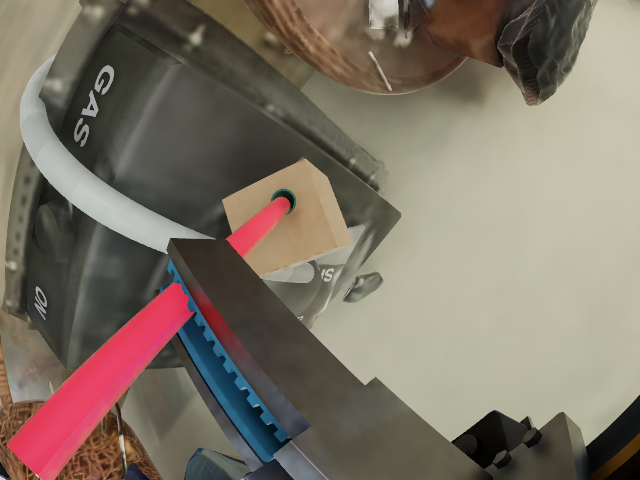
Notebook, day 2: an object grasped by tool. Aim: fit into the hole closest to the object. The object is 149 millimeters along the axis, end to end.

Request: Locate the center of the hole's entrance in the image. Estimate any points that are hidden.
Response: (283, 201)

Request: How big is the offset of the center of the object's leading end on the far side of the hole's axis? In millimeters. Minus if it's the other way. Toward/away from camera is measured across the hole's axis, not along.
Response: -1.5

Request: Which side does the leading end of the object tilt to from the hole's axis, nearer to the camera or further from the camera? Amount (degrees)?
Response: further, 13 deg

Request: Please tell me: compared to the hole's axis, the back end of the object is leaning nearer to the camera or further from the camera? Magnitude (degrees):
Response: nearer, 13 deg

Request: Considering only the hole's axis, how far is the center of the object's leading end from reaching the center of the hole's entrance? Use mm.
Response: 4.1 mm

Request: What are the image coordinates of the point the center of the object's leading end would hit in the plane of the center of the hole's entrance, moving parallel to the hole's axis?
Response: (284, 206)

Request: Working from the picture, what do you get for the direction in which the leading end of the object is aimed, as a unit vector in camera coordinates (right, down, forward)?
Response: [0.12, -0.32, 0.94]

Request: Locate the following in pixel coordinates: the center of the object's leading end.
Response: (281, 205)

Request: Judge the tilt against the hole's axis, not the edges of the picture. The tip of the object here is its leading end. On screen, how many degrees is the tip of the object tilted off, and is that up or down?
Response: 15°, up

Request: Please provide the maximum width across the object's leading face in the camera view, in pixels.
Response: 18 px

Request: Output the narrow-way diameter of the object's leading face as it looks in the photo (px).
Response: 17 px
